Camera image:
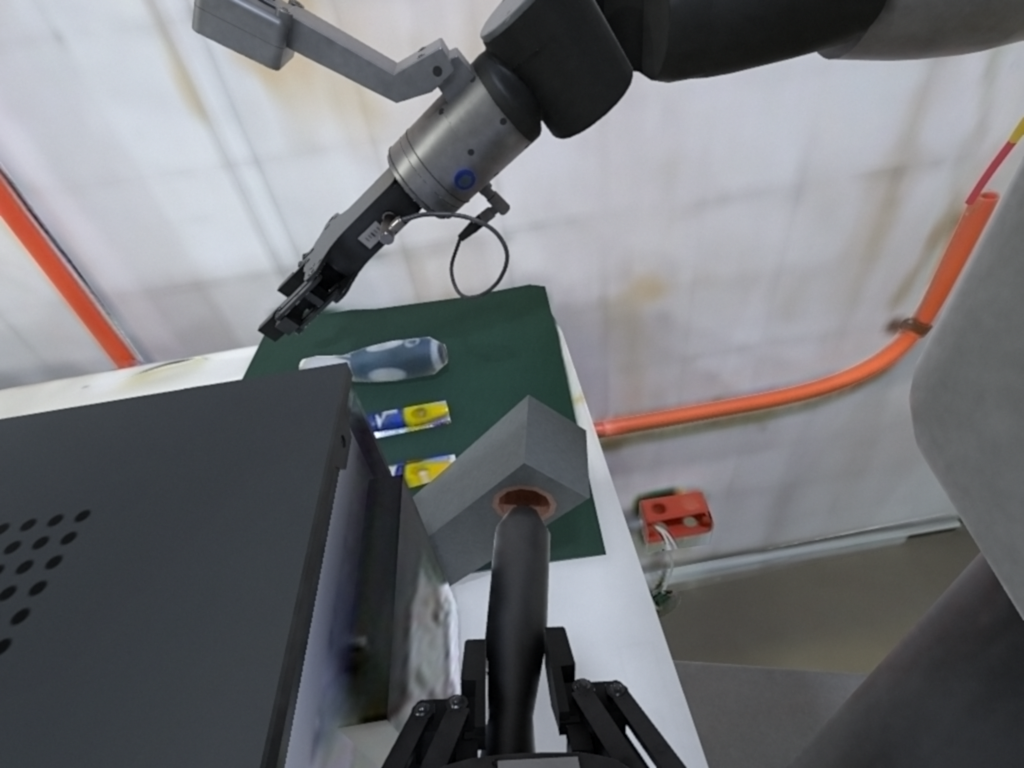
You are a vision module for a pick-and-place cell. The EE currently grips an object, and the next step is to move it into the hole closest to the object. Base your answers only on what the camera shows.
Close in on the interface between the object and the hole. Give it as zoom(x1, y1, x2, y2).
zoom(340, 390, 650, 700)
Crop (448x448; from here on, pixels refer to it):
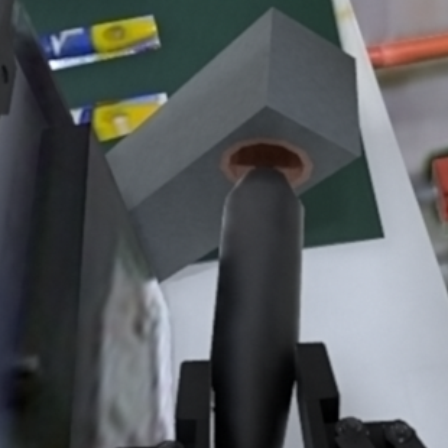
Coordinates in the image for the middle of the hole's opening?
(266, 166)
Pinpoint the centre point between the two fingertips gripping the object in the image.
(253, 376)
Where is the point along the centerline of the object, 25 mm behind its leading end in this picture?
(260, 255)
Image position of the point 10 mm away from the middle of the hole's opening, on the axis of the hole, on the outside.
(264, 193)
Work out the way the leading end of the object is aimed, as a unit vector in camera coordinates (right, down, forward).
[0.07, -0.66, 0.75]
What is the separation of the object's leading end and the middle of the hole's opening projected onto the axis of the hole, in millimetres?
9
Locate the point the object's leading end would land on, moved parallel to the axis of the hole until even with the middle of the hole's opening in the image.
(266, 156)
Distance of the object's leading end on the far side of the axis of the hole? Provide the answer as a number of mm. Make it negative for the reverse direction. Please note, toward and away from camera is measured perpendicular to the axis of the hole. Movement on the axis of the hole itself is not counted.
-5
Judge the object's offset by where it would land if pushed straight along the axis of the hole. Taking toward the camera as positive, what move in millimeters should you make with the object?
-5 mm
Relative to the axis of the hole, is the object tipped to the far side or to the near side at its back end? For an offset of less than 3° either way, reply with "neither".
neither
